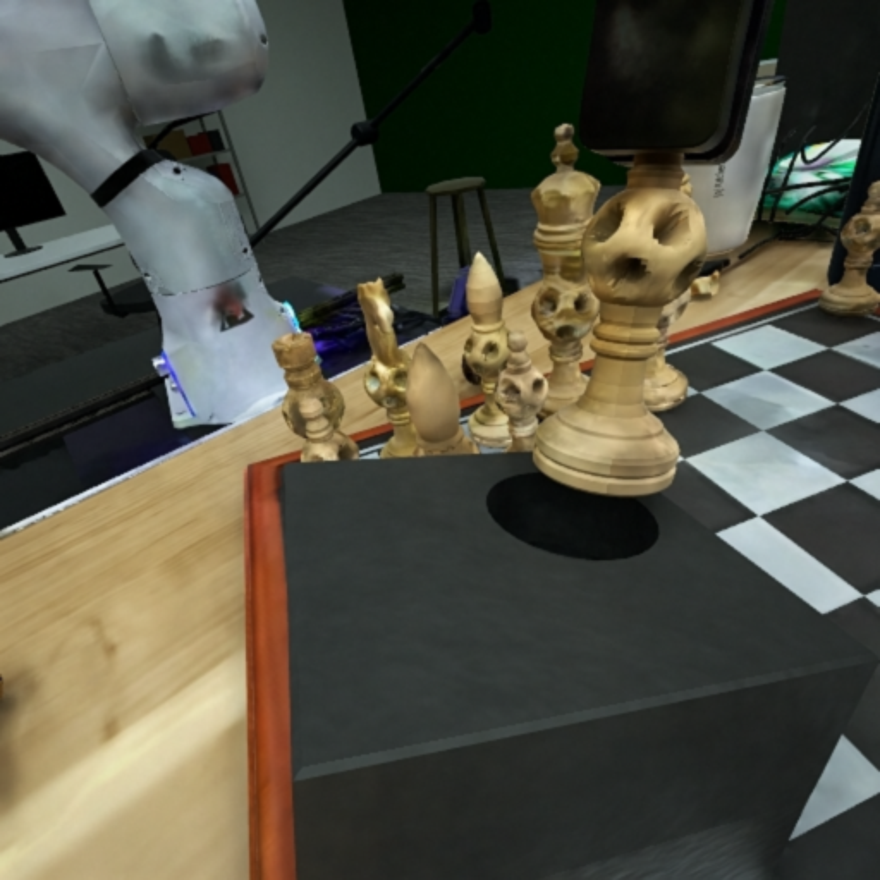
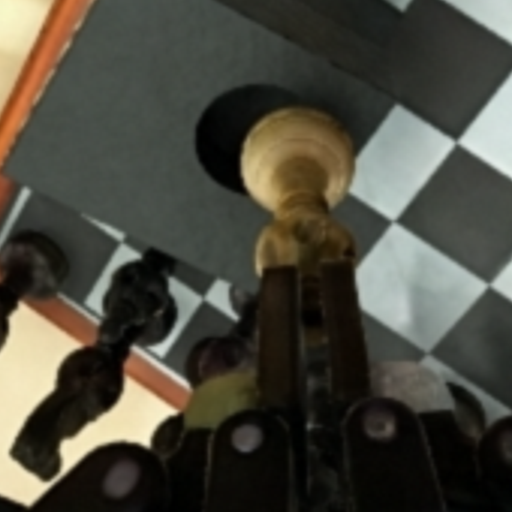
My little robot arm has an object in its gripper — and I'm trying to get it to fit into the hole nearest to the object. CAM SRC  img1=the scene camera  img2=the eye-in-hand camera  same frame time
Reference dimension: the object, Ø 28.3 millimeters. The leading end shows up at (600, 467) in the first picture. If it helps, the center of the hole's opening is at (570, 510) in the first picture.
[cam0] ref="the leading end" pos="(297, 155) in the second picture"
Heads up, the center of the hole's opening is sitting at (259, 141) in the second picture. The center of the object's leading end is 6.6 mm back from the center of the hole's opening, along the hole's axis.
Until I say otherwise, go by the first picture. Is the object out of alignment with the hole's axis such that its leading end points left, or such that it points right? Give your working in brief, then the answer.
Leading end at (600, 467)
50 mm back along its center line: (643, 207)
If it were straight, that would be at (655, 207)
The difference has a component of 11.2 px left
At about 6.05 px/mm, that's 11.2 / 6.05 = 1.9 mm
Its back end leans asin(1.9 / 50) = 2° that way, so its leading end points right
Final answer: Right
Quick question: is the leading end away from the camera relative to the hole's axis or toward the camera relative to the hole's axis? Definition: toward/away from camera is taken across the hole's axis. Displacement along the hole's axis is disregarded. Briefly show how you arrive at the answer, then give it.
The first picture: leading end at (600, 467), hole at (570, 510)
The second picture: leading end at (297, 155), hole at (259, 141)
Let g be the gap along the axis, d the offset away from the first picture's camera, and s the offset to the right in the first picture
s ≈ 4.2 mm
In the first picture it looks 9.9 mm out along the axis: 0.88 g + 0.47 d - 0.01 s = 9.9
In the second picture it looks 9.8 mm across the axis (right is positive): 0.91 d + 0.42 s = 9.8
Solving: g = 6.6 mm, d = 8.8 mm
Final answer: Away
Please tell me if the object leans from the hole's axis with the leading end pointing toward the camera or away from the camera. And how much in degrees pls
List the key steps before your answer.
If it were straight, the object would be seen about 67° from end-on
It's seen about 68° from end-on
Its back end leans 68 - 67 = 1° away from the camera, so its leading end points toward the camera
Final answer: Toward, 1°
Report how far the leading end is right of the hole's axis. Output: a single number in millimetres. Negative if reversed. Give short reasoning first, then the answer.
Leading end at (600, 467), hole at (570, 510)
Gap along the axis ≈ 6.6 mm
Pushed straight in, it lands at (594, 495)
Its miss has a component of 20.9 px right
Scale that way ≈ 5.02 px/mm
Offset = 20.9 / 5.02 = 4.2 mm
Final answer: 4.2
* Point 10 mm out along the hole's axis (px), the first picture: (578, 465)
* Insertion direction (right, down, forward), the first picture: [-0.07, 0.92, 0.38]
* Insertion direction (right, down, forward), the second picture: [-0.01, -0.39, 0.92]
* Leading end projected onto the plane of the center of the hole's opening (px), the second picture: (296, 142)
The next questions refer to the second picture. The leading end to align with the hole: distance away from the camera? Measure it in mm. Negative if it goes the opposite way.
-0.5
